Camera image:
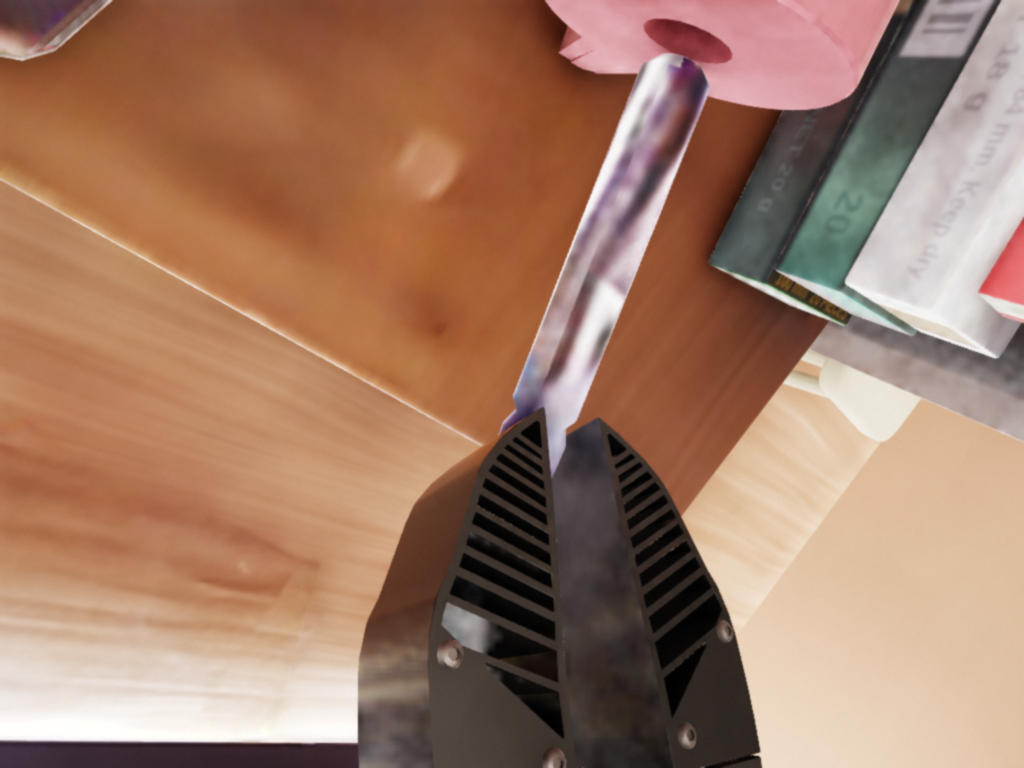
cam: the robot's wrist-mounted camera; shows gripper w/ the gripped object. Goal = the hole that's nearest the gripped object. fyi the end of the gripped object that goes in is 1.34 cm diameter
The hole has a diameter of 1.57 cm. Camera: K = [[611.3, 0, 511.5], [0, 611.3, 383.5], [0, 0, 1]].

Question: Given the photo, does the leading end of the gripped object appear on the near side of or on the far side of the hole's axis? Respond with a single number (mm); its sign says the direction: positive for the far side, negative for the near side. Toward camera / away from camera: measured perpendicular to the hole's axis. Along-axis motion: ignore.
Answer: 5.4

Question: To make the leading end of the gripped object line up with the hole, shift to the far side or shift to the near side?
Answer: near side

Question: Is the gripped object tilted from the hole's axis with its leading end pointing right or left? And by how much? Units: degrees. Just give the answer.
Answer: left, 1°

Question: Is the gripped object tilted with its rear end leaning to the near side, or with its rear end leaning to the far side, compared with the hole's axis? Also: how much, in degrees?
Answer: 0°

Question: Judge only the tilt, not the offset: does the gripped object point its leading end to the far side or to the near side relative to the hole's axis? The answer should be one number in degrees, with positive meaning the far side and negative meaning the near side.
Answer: 0

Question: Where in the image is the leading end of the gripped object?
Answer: (681, 63)

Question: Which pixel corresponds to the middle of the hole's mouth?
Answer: (687, 42)

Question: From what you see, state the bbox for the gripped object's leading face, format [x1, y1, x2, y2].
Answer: [652, 48, 710, 76]

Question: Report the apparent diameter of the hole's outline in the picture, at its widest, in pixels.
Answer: 94 px

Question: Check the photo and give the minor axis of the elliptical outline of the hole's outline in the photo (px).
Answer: 32 px

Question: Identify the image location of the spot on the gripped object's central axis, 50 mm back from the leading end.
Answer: (577, 325)

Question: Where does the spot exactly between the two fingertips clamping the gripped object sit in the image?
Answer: (533, 441)

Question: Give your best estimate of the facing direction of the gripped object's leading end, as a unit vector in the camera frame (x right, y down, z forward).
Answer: [0.34, -0.91, -0.25]

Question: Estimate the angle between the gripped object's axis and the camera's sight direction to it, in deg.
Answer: 74°

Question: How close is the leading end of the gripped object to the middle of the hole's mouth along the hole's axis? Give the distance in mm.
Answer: 1.8 mm

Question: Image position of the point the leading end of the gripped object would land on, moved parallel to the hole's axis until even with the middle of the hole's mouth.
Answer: (685, 52)
